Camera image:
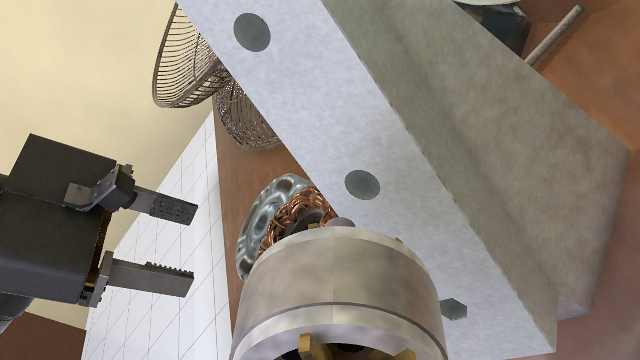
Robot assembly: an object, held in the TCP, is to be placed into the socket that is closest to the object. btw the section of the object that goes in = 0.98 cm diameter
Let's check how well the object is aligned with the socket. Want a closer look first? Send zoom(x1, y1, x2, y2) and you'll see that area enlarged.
zoom(250, 120, 460, 330)
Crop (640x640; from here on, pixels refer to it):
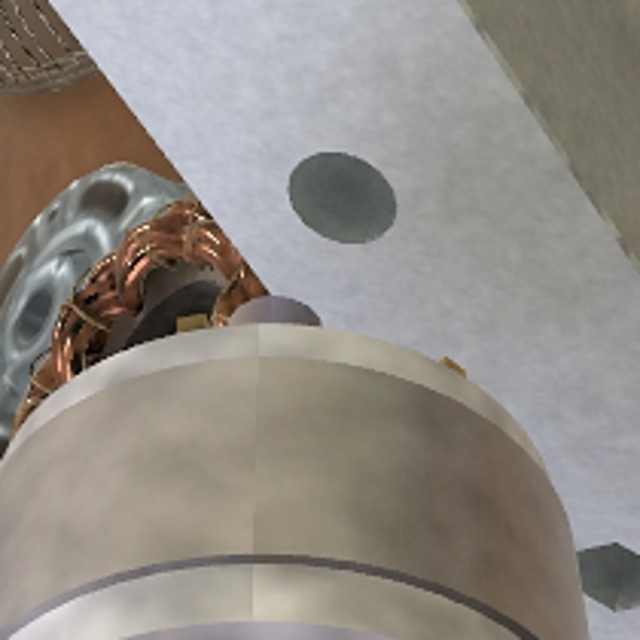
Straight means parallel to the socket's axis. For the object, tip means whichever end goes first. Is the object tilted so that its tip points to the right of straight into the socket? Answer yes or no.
no
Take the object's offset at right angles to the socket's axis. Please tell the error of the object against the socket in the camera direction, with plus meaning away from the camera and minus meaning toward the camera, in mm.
-2.8 mm
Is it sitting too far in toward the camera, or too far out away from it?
Too far in toward the camera
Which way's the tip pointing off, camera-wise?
Away from the camera.
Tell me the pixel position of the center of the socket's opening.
(341, 198)
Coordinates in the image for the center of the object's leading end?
(274, 332)
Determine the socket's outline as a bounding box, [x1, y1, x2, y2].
[287, 152, 397, 244]
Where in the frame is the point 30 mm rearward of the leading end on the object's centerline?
(271, 561)
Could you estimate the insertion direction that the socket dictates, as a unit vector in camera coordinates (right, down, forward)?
[0.34, -0.57, 0.75]
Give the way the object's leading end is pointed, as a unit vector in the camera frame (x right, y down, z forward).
[0.04, -0.60, 0.80]
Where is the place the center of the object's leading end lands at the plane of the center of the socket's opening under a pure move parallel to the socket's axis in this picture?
(348, 181)
